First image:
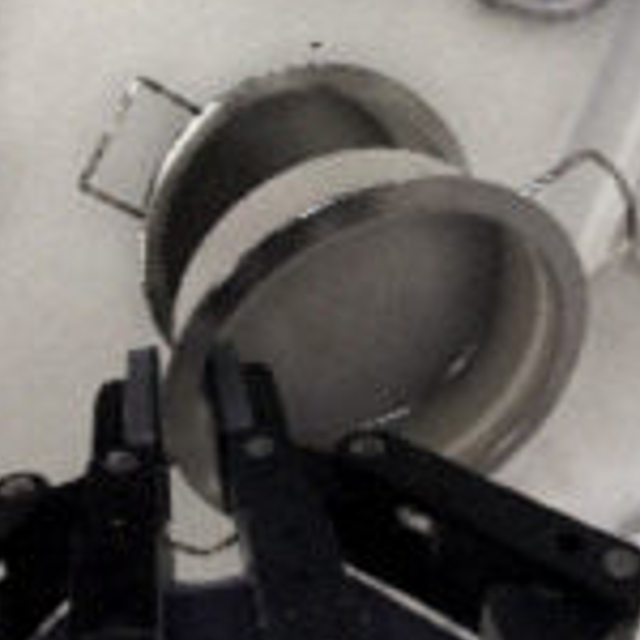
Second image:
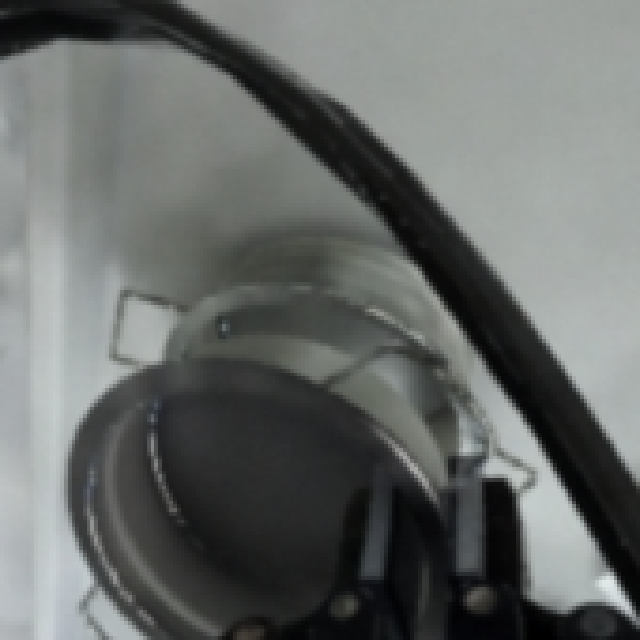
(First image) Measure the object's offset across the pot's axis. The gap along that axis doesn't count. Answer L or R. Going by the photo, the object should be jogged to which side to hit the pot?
R
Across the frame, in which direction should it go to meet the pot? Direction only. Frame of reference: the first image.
right
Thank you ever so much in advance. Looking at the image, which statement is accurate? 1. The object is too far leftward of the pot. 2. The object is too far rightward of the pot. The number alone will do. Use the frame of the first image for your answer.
1
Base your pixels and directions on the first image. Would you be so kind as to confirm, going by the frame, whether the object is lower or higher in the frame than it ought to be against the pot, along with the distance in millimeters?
Lower, 8 mm
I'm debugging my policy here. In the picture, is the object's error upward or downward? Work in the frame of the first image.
Downward
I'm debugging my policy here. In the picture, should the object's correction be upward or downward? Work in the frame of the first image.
Upward
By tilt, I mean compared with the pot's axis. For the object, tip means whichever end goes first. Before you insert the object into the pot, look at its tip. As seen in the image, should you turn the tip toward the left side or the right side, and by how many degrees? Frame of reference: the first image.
The left side, 2 degrees
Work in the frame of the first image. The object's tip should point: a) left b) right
a
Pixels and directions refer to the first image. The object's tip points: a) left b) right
b
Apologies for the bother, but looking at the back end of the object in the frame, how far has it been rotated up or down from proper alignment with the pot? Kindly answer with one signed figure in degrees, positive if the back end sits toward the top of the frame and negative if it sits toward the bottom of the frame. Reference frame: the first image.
-17°
